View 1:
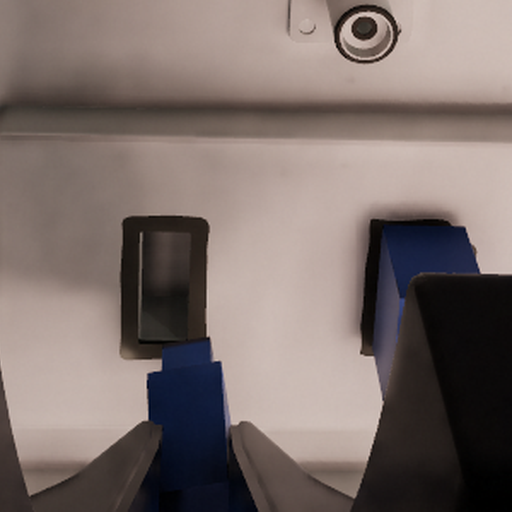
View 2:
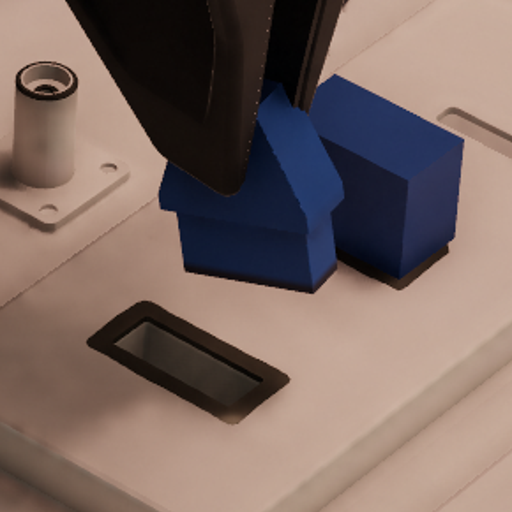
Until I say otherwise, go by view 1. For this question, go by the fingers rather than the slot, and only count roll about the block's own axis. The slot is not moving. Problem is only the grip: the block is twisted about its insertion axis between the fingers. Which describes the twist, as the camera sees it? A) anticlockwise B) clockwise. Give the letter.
A

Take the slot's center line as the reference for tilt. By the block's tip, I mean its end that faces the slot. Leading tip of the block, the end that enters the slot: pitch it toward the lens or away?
Toward the lens

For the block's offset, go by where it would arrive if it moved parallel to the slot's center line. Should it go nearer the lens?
Yes

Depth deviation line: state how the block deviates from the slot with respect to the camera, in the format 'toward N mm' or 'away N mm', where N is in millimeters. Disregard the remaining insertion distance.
away 6.7 mm

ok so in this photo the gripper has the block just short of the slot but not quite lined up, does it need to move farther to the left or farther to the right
farther to the left

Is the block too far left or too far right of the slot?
right

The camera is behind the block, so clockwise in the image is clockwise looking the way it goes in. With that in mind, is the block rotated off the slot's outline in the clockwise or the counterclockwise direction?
It's rotated off in the counterclockwise direction.

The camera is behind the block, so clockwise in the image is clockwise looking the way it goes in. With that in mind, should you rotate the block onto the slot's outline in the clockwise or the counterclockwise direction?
Rotate it in the clockwise direction.

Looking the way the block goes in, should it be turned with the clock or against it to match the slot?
With it
